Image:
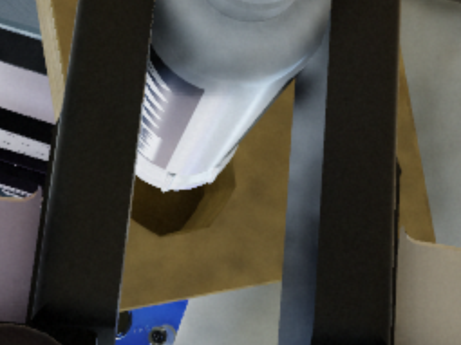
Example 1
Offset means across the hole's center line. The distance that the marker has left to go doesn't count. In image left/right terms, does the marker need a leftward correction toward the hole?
No

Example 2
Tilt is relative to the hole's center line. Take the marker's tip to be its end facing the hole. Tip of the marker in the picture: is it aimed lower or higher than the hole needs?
lower

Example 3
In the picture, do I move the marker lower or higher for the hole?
Move it lower in the picture.

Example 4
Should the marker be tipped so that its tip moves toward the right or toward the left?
Its tip should move toward the left.
